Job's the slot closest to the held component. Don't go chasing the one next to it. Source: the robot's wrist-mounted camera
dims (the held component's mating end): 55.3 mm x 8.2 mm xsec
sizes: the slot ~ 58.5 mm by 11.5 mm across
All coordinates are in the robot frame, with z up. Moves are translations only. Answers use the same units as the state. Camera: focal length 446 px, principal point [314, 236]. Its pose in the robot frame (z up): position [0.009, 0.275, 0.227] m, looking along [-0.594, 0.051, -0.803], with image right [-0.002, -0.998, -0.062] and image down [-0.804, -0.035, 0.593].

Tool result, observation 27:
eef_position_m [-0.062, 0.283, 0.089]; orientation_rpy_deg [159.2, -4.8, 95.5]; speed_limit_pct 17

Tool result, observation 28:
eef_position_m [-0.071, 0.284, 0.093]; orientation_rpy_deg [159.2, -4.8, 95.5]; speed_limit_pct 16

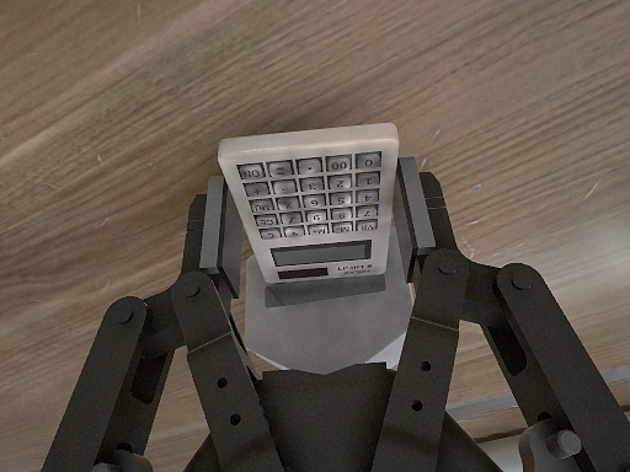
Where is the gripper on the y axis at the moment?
0.284 m

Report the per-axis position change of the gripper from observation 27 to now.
[-0.009, 0.001, 0.004]
